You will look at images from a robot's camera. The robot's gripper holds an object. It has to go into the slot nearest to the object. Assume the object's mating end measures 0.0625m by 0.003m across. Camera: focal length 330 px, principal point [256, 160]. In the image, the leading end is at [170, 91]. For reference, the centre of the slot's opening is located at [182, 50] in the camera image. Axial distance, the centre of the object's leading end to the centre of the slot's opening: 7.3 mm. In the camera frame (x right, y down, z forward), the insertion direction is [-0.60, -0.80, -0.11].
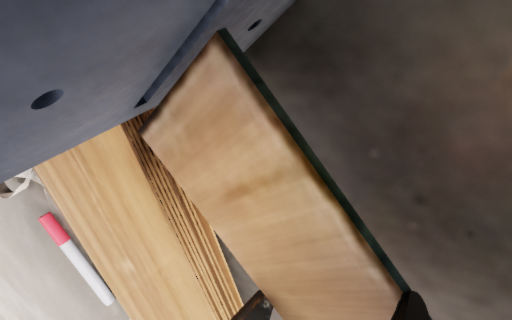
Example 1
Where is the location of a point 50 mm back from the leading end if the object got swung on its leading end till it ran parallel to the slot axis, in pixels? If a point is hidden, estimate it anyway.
[270, 222]
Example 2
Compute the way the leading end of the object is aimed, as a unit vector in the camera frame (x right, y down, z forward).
[-0.58, -0.80, -0.12]
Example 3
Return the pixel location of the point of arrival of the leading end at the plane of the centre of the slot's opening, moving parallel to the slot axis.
[155, 70]
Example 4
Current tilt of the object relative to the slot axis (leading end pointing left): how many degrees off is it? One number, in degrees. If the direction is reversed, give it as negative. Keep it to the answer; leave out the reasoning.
-1
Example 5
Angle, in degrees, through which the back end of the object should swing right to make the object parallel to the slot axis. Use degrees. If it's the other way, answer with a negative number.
1
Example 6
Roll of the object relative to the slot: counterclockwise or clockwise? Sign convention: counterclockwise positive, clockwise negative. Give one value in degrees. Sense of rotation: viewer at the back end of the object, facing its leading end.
8
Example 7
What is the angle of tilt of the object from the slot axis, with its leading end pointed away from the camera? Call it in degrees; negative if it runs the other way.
-1
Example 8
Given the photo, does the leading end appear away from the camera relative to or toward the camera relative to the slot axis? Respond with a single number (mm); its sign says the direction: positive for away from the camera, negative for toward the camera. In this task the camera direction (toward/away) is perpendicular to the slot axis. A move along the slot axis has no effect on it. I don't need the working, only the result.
-0.3
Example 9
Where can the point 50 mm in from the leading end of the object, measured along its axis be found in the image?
[268, 223]
